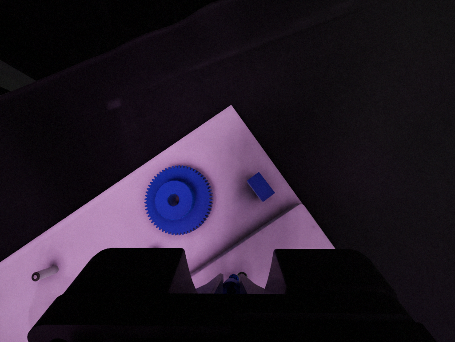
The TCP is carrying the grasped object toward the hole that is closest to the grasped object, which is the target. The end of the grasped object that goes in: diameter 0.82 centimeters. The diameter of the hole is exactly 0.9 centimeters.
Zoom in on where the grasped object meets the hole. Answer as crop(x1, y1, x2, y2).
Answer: crop(190, 230, 290, 330)
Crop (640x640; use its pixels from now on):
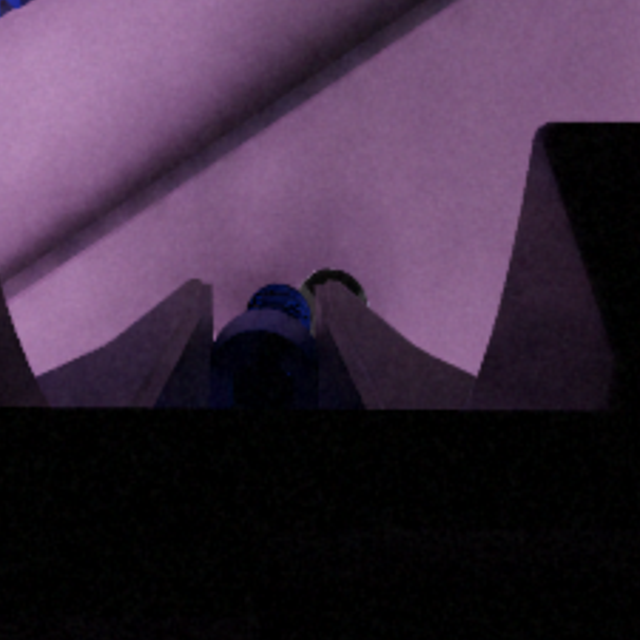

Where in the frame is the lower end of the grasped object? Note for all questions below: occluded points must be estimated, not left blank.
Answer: (278,318)

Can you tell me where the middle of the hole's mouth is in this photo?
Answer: (331,307)

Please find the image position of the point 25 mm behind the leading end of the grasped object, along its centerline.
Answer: (260,388)

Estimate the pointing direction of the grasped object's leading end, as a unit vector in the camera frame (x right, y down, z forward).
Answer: [0.10, 0.22, 0.97]

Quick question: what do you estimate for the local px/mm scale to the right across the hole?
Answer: 7.9

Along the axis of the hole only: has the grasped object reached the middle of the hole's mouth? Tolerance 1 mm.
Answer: no

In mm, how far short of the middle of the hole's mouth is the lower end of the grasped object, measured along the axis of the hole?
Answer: 7 mm

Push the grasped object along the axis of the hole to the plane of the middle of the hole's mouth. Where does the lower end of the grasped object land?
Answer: (282,297)

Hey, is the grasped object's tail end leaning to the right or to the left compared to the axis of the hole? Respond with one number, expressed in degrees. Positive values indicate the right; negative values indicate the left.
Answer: -1

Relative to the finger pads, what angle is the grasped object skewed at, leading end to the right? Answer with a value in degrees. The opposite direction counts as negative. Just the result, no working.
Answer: +5

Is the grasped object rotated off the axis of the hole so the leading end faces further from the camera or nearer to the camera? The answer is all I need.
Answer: further

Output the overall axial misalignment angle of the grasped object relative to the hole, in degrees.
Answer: 5°
